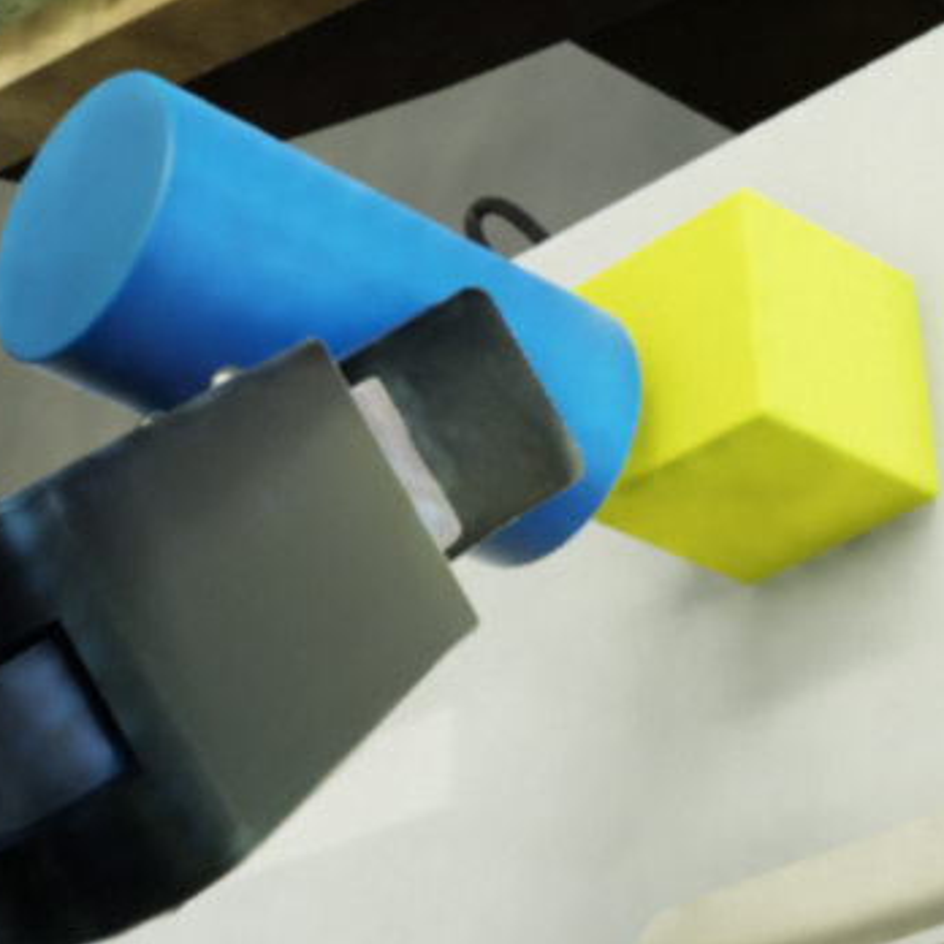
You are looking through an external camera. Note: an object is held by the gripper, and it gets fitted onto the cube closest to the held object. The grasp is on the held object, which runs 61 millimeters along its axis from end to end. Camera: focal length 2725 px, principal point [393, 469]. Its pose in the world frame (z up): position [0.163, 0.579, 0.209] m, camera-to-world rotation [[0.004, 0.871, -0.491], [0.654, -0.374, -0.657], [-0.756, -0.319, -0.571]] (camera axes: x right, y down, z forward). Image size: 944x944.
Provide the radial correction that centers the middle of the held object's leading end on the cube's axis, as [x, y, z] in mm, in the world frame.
[-5.7, 14.2, 0.0]

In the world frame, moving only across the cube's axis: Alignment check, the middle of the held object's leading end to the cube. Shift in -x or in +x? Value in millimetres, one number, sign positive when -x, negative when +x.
5.7

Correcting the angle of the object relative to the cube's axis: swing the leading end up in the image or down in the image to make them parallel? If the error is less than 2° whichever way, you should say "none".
none

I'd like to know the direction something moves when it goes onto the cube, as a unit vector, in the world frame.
[0.00, 0.00, -1.00]

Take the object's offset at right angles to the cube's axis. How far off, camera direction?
7.0 mm too far from the camera.

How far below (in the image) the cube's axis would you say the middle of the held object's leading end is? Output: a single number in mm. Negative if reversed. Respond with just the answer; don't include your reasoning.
13.5

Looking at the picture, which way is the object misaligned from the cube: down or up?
Down
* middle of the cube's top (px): [654, 348]
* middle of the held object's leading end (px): [543, 437]
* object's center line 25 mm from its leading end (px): [366, 352]
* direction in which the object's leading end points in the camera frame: [0.76, 0.34, 0.56]
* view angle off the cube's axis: 51°
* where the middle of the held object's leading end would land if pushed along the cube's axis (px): [563, 446]
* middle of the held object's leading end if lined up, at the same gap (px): [635, 339]
